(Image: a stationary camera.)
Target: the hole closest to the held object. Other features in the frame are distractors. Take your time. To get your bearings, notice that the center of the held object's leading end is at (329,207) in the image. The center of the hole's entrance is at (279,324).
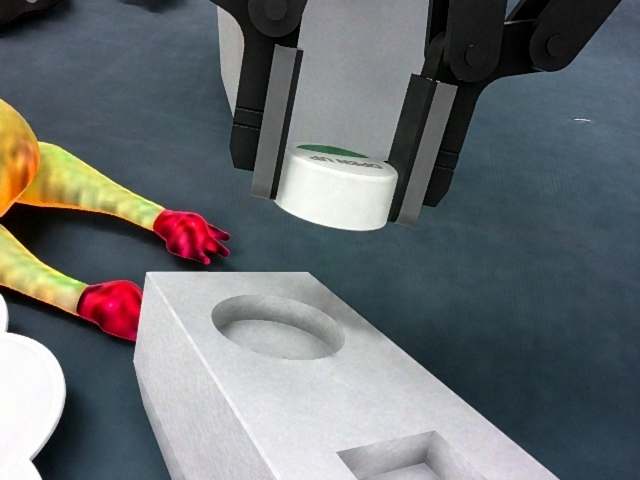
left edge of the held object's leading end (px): (272,194)
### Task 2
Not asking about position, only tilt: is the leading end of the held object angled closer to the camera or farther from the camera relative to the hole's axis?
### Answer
farther
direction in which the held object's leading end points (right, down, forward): [-0.22, 0.91, 0.35]
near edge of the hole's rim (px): (270,356)
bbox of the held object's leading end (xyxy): [272, 187, 386, 231]
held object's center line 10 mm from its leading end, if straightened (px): (338,172)
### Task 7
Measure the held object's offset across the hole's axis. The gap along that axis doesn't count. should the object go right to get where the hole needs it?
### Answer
no
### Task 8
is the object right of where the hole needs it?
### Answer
yes
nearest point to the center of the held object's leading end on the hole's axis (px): (305,209)
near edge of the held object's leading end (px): (326,226)
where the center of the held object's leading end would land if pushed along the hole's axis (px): (303,316)
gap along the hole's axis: 32.9 mm
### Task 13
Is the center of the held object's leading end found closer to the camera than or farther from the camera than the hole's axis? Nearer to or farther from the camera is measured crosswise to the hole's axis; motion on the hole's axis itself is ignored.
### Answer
farther
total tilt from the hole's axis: 4°
